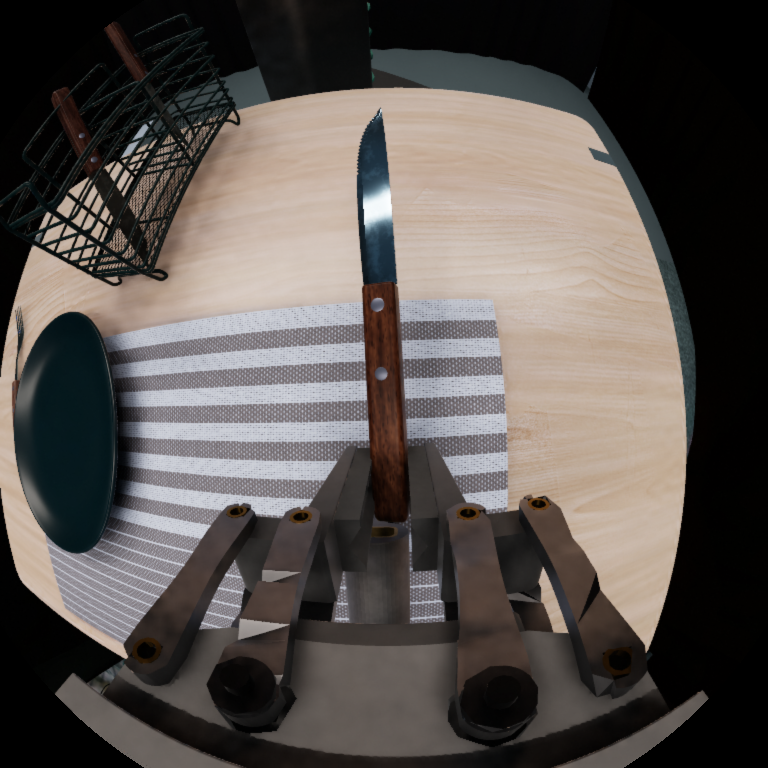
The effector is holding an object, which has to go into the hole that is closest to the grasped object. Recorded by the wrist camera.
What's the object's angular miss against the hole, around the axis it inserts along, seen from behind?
14 degrees clockwise
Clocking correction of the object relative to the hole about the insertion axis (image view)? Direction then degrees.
CCW 14 deg
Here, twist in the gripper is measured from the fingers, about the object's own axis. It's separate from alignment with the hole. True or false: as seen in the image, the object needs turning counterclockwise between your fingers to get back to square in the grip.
True
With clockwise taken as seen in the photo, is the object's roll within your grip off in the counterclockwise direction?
No
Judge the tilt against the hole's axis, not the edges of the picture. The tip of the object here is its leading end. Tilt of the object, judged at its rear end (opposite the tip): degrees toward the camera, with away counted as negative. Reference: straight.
8°
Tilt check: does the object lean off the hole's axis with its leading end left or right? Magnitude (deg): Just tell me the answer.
1 degree right
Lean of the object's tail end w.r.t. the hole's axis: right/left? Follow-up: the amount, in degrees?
1 degree left
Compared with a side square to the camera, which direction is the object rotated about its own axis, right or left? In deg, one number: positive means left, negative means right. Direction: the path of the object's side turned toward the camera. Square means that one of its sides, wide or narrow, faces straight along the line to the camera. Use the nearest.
16
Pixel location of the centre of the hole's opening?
(375, 531)
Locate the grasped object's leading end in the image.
(392, 519)
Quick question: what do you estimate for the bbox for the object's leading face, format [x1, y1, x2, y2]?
[376, 514, 409, 524]
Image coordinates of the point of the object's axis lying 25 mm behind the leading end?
(389, 465)
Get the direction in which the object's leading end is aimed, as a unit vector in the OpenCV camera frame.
[0.05, 1.00, 0.01]
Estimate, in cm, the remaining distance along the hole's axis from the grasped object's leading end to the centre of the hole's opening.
0.6 cm
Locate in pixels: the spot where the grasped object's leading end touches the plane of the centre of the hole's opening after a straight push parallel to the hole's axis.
(393, 531)
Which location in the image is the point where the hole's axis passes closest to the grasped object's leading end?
(375, 520)
